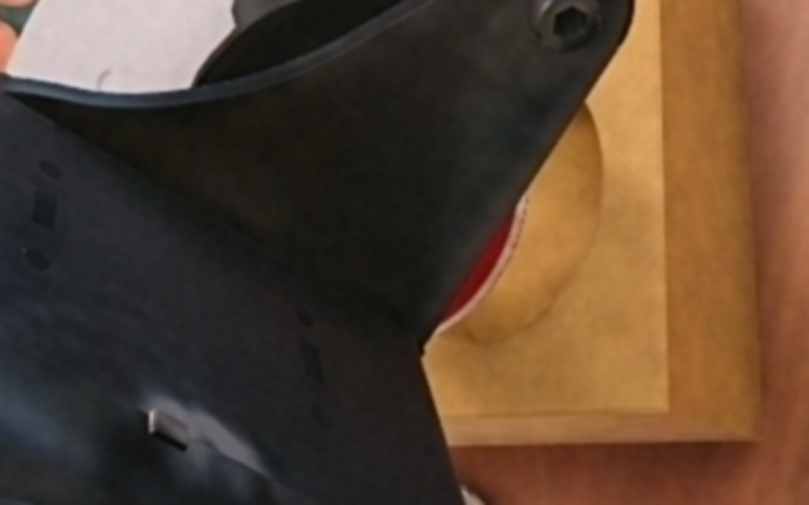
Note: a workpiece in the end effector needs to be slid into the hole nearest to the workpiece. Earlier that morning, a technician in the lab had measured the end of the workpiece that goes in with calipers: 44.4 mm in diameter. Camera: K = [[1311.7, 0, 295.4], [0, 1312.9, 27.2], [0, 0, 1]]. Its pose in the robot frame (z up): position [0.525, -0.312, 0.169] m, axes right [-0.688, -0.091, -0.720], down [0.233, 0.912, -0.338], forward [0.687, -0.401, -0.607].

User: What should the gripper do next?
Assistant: Tilt the workpiece's back end 5 degrees farther from the camera, pivoting on its leading end. Shift the workpiece 4.4 mm up in the image and 9.1 mm farther from the camera. Then slide it straight in.
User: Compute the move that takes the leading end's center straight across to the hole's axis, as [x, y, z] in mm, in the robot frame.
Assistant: [6.4, -7.8, 0.0]
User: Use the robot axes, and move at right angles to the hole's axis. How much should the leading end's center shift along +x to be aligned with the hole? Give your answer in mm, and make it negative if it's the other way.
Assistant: 6.4
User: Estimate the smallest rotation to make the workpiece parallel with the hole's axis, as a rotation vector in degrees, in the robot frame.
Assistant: [2, 4, 0]
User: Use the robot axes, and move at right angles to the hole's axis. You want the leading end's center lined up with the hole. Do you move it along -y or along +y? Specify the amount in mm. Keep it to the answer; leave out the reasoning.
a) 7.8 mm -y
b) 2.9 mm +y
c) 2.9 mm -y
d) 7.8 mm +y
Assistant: a
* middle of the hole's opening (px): [477, 195]
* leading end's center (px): [408, 197]
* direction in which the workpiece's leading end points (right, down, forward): [0.67, 0.32, 0.67]
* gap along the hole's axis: 24.0 mm
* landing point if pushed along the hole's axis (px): [507, 236]
